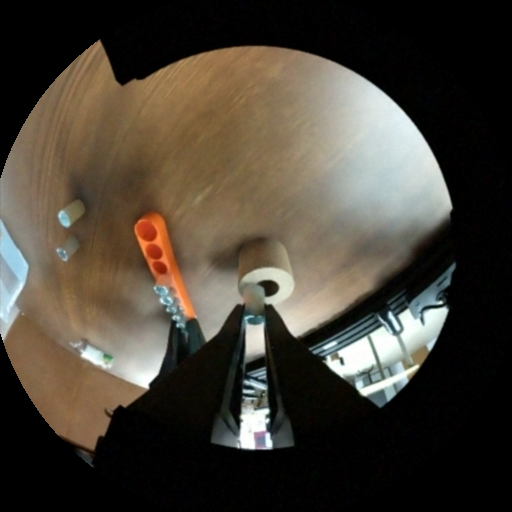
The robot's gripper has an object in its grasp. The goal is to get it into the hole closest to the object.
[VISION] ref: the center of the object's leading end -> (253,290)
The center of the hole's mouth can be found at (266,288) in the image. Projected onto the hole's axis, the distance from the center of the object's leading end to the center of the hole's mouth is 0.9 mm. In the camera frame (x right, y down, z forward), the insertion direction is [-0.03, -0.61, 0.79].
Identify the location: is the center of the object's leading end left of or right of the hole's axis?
left
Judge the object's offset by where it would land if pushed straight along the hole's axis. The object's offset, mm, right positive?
-8 mm
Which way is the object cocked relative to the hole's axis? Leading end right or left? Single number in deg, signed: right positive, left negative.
1
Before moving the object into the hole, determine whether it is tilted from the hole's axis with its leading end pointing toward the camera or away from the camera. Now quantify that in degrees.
toward, 6°
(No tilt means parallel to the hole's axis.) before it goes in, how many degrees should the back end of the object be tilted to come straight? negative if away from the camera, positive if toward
+6°
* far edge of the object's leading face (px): (254,295)
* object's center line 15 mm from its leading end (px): (254,312)
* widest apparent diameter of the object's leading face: 21 px
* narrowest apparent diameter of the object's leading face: 12 px
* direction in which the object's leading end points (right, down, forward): [-0.03, -0.69, 0.72]
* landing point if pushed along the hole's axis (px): (253,289)
